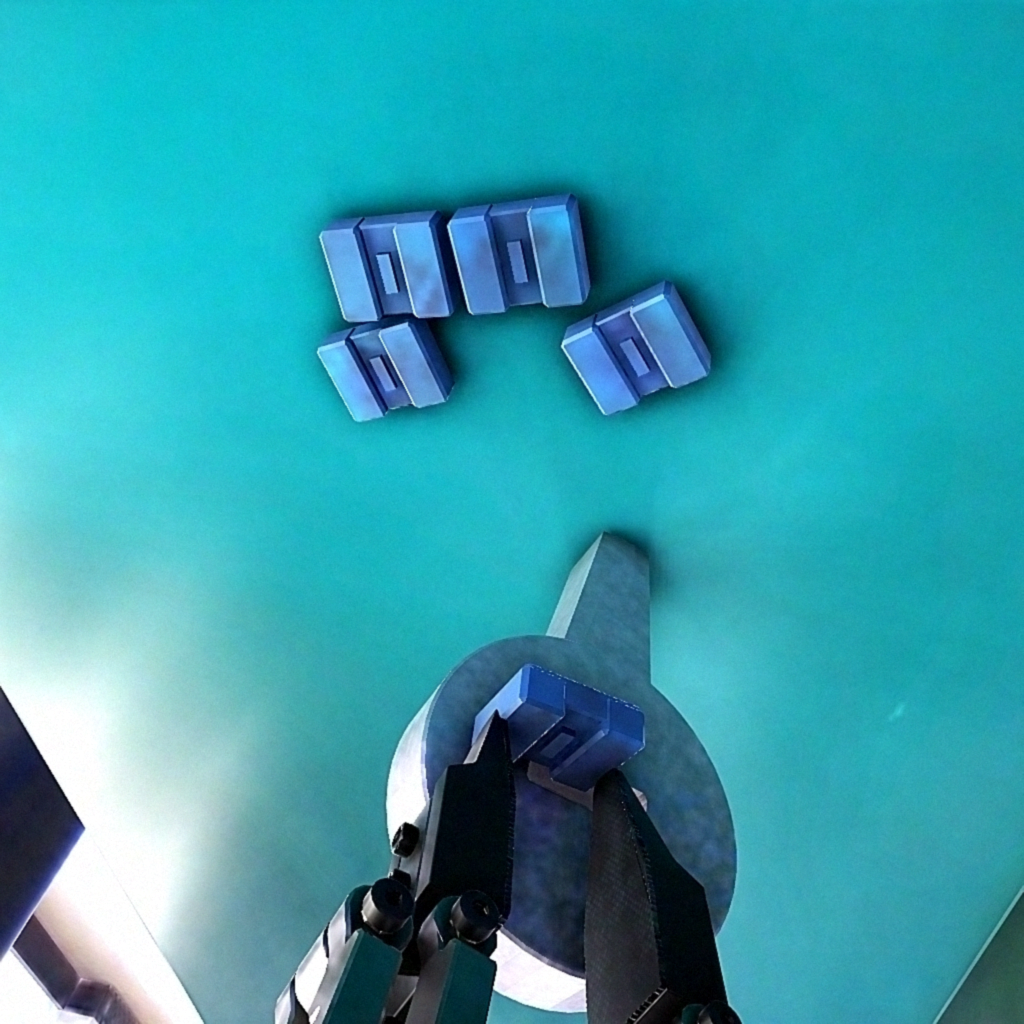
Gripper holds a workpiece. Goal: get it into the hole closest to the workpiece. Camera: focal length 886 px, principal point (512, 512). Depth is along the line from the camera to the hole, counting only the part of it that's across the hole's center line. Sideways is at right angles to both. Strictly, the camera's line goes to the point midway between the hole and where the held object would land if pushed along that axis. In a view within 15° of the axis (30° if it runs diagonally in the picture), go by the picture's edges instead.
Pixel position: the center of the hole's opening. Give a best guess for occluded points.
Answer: (588, 787)
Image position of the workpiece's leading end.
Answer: (530, 754)
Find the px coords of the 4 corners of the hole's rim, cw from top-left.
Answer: (534, 739), (647, 795), (643, 836), (525, 778)
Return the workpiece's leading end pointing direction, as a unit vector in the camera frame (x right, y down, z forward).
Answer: [-0.47, 0.61, 0.64]
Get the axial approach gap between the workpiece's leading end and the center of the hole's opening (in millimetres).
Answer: 1.0 mm
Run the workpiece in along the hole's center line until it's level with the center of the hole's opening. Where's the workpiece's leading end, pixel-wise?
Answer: (528, 756)
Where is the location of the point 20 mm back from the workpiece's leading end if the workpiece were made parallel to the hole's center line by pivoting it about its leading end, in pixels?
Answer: (575, 710)
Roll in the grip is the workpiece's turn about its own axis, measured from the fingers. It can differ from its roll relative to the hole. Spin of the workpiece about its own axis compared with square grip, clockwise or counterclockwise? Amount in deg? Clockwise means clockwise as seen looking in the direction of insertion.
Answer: counterclockwise, 7°
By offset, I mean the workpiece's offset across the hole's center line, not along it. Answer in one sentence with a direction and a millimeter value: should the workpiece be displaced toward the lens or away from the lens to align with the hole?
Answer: It should be displaced 7.5 mm away from the lens.
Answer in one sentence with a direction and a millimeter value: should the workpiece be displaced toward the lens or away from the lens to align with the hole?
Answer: It should be displaced 7.5 mm away from the lens.
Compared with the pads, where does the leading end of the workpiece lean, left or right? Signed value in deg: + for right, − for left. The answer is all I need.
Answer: -1
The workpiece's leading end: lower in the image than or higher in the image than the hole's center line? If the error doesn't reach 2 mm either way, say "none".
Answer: higher
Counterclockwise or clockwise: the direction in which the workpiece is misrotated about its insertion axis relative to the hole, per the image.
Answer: counterclockwise
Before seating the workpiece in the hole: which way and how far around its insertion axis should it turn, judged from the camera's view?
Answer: clockwise 7°
